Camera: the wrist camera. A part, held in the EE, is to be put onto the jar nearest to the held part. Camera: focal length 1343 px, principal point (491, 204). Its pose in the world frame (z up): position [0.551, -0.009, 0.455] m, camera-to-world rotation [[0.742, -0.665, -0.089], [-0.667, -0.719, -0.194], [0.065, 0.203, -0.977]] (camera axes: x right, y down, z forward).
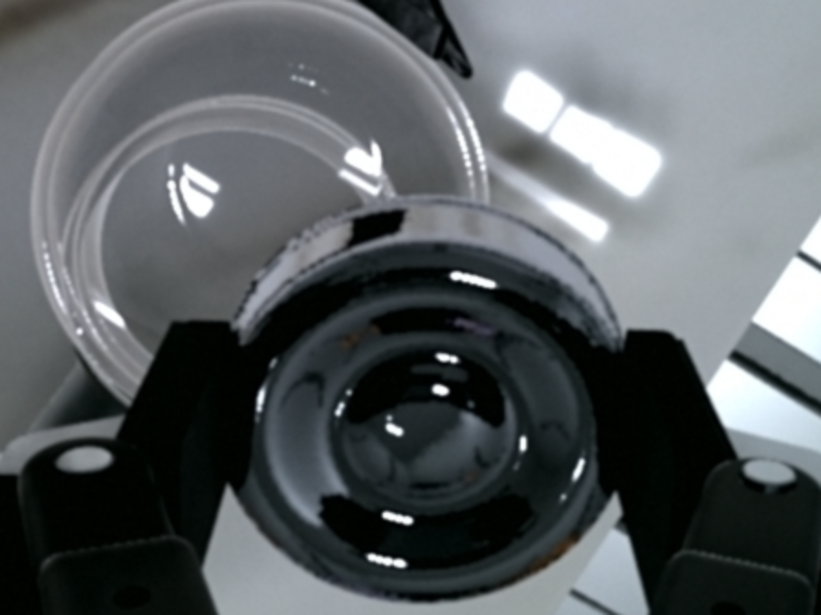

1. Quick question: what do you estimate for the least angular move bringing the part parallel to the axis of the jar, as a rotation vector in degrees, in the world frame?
[-7, 7, 0]
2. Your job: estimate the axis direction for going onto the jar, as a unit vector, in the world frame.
[0.00, 0.00, -1.00]
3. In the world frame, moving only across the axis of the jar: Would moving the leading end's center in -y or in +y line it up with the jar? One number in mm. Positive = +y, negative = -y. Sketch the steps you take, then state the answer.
Move right ≈ -27.6 mm, along [0.60, -0.80, 0.00]
Move away from the camera ≈ -4.8 mm, along [-0.80, -0.60, 0.00]
y: -27.6 × -0.8 + -4.8 × -0.6 = 25.0 mm
=> 25.0
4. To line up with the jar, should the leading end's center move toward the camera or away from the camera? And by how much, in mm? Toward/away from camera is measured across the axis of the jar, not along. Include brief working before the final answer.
Leading end at (425, 381), jar at (233, 283)
Gap along the axis ≈ 13.4 mm
Pushed straight on, it lands at (424, 349)
Its miss has a component of 33.0 px away from the camera
Scale that way ≈ 6.89 px/mm
Offset = 33.0 / 6.89 = 4.8 mm
=> toward, 4.8 mm
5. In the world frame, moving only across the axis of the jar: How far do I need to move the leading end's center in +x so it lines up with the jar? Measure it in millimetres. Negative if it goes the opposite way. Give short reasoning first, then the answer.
Move right ≈ -27.6 mm, along [0.60, -0.80, 0.00]
Move away from the camera ≈ -4.8 mm, along [-0.80, -0.60, 0.00]
x: -27.6 × 0.6 + -4.8 × -0.8 = -12.7 mm
=> -12.7
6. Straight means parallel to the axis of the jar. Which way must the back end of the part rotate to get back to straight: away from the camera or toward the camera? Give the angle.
Toward the camera, 9°
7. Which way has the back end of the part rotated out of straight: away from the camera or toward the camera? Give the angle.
Away from the camera, 9°
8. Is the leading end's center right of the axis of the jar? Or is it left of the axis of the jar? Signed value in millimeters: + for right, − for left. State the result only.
27.6
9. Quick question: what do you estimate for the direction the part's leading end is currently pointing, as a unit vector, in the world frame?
[0.12, 0.11, -0.99]
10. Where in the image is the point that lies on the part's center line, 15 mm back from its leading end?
(426, 441)
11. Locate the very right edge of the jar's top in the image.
(404, 313)
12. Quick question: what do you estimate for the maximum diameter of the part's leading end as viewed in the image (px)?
403 px
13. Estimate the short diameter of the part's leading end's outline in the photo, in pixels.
354 px
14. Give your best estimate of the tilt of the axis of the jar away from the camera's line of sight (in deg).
17°
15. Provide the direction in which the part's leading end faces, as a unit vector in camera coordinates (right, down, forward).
[-0.05, -0.36, 0.93]
